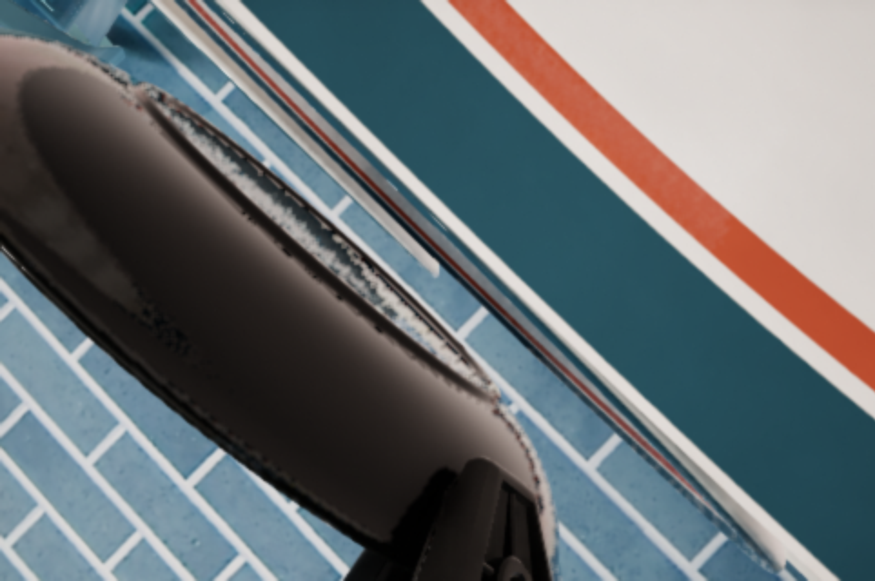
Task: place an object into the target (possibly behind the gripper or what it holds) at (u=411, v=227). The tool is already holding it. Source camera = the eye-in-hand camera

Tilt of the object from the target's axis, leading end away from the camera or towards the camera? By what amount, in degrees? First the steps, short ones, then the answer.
If it were straight, the object would be seen about 93° from end-on
It's seen about 94° from end-on
Its rear end leans 94 - 93 = 1° away from the camera, so its leading end points towards the camera
Answer: towards, 1°
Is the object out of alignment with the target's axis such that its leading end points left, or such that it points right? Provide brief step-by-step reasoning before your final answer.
Leading end at (332, 241)
20 mm back along its center line: (264, 316)
If it were straight, that would be at (260, 314)
The difference has a component of 4.5 px right
At about 5.15 px/mm, that's 4.5 / 5.15 = 0.9 mm
Its rear end leans asin(0.9 / 20) = 3° that way, so its leading end points left
Answer: left
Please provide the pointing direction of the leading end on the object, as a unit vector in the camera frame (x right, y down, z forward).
[0.67, -0.74, -0.02]
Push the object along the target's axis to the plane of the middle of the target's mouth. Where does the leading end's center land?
(377, 194)
